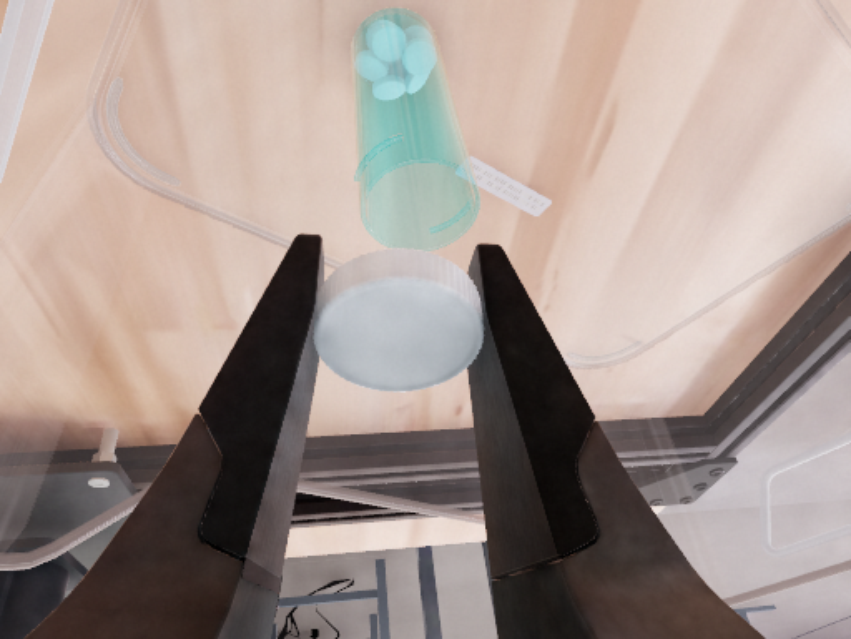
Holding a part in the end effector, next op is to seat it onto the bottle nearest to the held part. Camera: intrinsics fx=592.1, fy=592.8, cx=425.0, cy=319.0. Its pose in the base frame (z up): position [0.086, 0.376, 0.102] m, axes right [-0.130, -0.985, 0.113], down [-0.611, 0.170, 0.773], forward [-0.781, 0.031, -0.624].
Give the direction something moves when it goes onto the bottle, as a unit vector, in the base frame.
[0.00, 0.00, -1.00]
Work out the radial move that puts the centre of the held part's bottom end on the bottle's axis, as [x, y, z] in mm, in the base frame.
[-1.4, -6.1, 0.0]
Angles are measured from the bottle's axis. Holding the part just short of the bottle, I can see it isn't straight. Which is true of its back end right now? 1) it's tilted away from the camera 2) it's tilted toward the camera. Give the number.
2
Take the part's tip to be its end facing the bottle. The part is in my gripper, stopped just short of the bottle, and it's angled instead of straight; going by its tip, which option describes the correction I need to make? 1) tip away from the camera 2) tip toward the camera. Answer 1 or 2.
2
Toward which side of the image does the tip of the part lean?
Right
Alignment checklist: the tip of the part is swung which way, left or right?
right
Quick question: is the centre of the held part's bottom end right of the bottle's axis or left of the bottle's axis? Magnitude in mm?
left, 6.2 mm
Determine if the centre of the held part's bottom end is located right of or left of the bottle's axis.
left
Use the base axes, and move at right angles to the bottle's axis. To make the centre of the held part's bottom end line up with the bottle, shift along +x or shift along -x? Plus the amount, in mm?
-x, 1.4 mm
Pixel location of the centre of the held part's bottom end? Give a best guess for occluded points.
(398, 311)
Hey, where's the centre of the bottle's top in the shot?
(420, 209)
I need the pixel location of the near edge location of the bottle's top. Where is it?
(415, 158)
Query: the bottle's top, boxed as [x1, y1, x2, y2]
[359, 158, 481, 253]
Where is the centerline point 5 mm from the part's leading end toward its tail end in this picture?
(399, 333)
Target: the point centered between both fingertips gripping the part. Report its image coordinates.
(397, 256)
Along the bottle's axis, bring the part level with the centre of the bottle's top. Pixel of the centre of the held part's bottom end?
(387, 210)
